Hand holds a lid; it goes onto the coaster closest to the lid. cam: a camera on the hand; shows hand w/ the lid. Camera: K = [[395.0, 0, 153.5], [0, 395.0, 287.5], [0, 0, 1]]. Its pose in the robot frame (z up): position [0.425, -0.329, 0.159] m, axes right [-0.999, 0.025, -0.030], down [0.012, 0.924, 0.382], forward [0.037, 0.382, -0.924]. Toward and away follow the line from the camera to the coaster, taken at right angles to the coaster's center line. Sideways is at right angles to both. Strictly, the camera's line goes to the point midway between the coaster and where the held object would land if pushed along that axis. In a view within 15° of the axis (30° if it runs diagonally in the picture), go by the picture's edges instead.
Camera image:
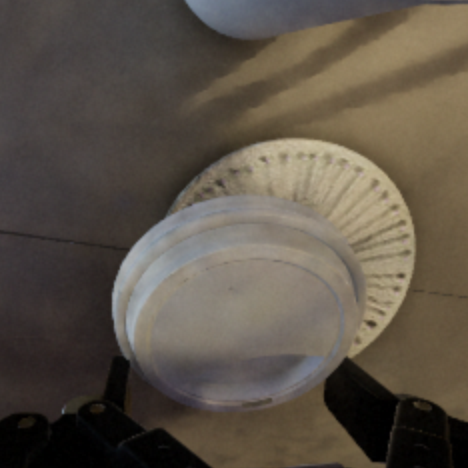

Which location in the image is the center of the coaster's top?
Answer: (280, 277)
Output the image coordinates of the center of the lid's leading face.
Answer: (233, 309)
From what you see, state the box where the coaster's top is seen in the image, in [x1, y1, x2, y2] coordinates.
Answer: [151, 138, 416, 384]
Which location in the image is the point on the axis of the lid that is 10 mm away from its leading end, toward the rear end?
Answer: (237, 327)
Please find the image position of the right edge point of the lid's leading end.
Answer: (356, 256)
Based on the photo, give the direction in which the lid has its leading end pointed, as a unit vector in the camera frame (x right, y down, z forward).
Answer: [0.00, -0.58, 0.82]
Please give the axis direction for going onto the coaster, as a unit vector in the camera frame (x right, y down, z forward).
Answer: [0.03, -0.38, 0.92]
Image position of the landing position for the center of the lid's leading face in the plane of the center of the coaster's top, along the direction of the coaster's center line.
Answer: (227, 293)
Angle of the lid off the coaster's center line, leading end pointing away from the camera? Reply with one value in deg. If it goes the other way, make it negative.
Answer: -12.0
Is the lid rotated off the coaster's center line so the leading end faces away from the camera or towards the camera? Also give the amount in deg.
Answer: 12.0 degrees towards
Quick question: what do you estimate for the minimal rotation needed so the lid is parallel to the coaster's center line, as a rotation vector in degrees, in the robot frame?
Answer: [13, 1, 0]
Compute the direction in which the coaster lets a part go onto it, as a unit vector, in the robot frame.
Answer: [0.00, 0.00, -1.00]
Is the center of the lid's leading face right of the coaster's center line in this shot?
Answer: No
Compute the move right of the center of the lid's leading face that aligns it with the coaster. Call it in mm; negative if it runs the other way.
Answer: 22
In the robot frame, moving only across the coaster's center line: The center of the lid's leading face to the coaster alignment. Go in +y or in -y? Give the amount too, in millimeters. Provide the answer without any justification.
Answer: 7 mm -y
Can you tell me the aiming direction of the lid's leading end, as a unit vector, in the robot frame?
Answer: [0.02, -0.22, -0.97]
